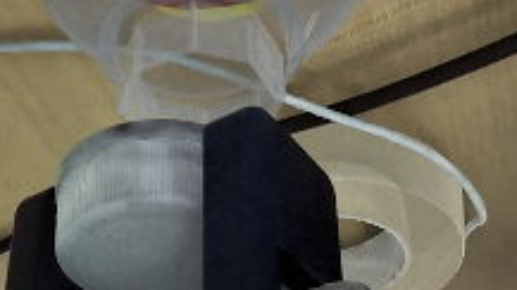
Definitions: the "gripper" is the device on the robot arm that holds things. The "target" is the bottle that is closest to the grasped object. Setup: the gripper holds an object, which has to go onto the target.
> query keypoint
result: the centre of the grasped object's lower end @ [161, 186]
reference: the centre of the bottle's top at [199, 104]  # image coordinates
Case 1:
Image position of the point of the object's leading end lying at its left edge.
[56, 185]
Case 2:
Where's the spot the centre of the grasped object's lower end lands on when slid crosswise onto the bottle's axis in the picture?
[199, 172]
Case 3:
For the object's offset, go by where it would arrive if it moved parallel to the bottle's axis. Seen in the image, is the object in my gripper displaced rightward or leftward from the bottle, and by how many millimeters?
Leftward, 5.2 mm
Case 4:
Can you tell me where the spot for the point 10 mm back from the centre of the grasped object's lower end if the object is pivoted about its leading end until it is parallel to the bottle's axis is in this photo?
[159, 246]
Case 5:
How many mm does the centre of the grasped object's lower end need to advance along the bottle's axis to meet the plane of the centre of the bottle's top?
12.5 mm
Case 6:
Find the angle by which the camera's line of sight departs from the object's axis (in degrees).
53°
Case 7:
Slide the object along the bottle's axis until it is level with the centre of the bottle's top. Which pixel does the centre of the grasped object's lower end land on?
[163, 118]
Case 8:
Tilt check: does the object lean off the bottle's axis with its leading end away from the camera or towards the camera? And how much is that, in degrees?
towards, 1°
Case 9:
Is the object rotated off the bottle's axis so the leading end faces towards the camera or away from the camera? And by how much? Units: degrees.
towards, 1°
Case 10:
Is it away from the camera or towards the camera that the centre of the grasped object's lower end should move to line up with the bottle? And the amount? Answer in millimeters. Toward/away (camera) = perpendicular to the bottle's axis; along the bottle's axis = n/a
towards, 3.1 mm
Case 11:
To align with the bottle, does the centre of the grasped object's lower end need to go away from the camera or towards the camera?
towards
